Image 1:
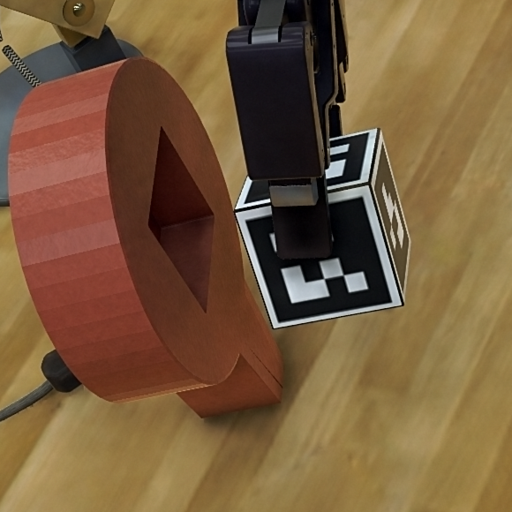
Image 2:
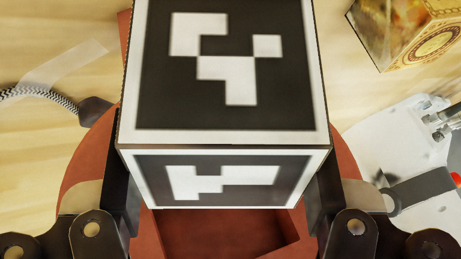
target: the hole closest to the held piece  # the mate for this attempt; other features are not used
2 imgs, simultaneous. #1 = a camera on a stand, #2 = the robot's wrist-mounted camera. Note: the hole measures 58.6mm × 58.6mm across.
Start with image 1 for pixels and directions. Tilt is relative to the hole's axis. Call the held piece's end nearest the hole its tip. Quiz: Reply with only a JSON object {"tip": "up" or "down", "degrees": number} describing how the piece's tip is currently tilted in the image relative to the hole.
{"tip": "up", "degrees": 2}

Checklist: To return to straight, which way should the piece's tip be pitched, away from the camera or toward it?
The tip should be pitched 2° away from the camera.

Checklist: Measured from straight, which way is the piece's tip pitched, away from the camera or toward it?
The tip is pitched 2° toward the camera.

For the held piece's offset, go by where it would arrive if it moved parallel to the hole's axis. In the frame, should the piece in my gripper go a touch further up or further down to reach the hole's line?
up

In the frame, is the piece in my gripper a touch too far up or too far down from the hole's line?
down

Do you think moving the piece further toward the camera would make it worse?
No

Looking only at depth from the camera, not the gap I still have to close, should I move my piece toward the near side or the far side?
Toward the near side.
